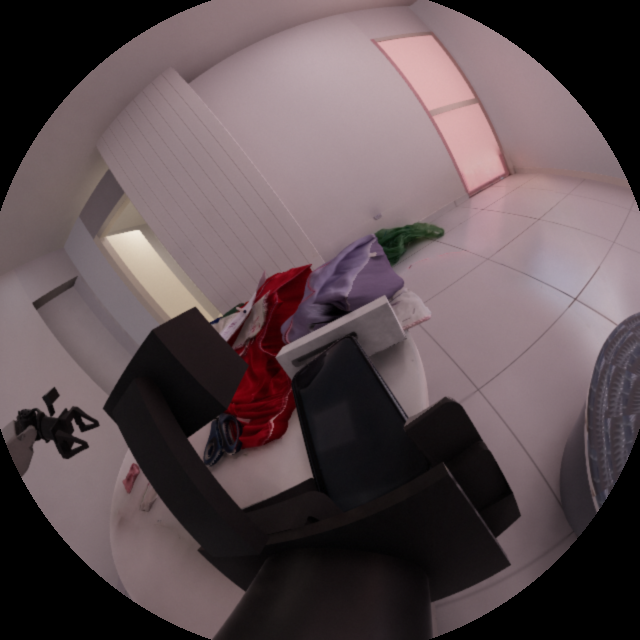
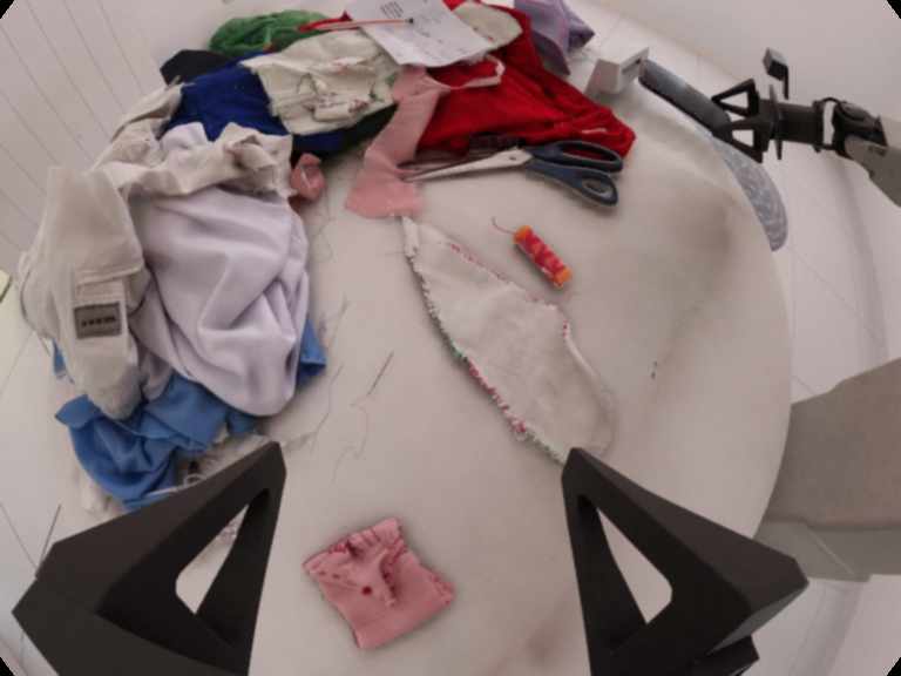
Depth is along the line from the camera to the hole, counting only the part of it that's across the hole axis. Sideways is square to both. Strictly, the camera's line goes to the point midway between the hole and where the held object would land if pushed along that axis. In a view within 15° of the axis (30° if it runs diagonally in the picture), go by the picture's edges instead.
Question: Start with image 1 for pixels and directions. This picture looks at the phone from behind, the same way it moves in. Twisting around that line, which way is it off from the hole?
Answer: Counterclockwise.
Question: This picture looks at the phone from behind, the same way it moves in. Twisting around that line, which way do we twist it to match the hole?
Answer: Clockwise.
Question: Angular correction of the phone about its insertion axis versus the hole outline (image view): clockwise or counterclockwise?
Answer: clockwise
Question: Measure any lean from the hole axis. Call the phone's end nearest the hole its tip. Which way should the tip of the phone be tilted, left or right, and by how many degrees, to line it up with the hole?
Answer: Right, 26 degrees
